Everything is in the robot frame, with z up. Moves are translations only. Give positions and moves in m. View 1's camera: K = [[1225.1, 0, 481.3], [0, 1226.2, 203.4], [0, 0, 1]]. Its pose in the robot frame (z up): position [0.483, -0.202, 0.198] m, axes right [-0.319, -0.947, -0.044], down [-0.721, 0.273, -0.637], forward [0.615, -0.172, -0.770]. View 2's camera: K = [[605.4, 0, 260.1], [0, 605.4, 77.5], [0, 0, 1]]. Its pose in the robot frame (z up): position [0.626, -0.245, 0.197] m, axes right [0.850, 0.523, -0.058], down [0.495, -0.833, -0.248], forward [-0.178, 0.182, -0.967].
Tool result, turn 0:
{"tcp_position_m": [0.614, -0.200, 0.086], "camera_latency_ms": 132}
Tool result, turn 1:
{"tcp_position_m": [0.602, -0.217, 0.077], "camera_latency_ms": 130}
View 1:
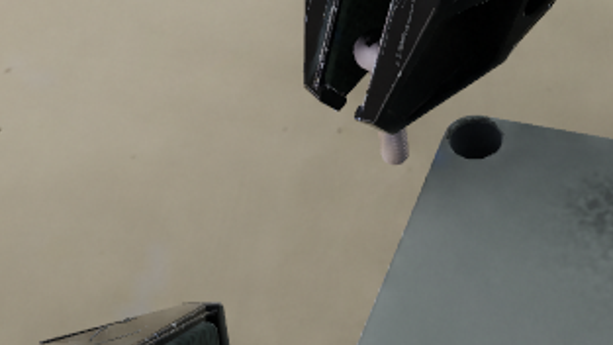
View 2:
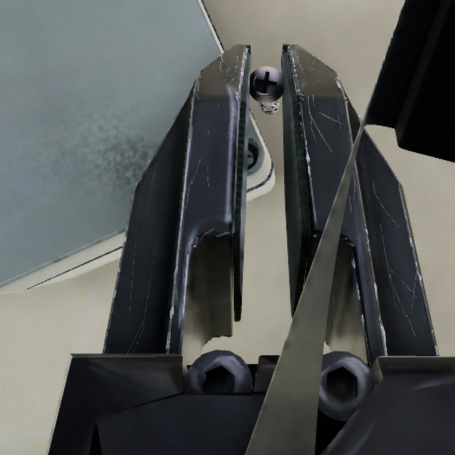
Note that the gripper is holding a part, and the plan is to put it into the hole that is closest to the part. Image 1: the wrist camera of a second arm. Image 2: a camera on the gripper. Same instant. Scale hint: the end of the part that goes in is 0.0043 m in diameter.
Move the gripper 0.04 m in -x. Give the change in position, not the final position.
[-0.040, 0.000, 0.000]
